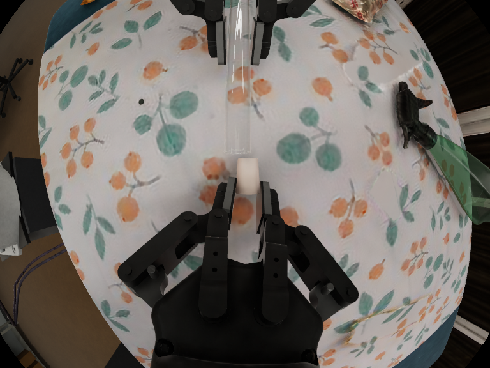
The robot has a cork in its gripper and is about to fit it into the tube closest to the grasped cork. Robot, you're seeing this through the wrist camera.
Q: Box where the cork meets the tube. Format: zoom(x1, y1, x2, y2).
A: zoom(200, 120, 300, 220)
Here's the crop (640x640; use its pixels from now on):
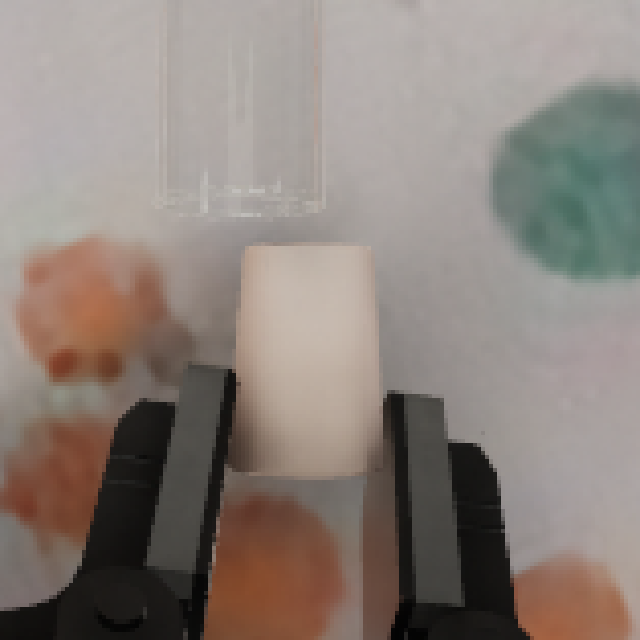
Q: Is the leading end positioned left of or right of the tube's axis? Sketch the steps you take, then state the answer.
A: Leading end at (308, 247), tube at (239, 208)
Gap along the axis ≈ 3.3 mm
Pushed straight in, it lands at (308, 220)
Its miss has a component of 68.7 px right
Scale that way ≈ 8.49 px/mm
Offset = 68.7 / 8.49 = 8.1 mm
Answer: right
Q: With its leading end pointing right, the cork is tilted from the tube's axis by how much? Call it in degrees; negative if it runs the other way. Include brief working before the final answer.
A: Leading end at (308, 247)
20 mm back along its center line: (306, 411)
If it were straight, that would be at (308, 412)
The difference has a component of 0.9 px left
At about 8.19 px/mm, that's 0.9 / 8.19 = 0.1 mm
Its rear end leans asin(0.1 / 20) = 0° that way
Answer: 0
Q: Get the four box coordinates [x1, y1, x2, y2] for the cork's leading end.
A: [242, 243, 374, 250]
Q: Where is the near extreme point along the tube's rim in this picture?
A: (237, 198)
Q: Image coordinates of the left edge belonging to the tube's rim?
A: (163, 208)
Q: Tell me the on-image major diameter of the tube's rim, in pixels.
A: 150
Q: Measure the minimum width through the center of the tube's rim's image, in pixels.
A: 19
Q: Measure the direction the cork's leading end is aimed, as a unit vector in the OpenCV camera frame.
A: [0.01, -1.00, -0.07]
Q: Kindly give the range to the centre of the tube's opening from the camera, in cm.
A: 14.4 cm
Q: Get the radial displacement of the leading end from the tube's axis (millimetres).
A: 13.5
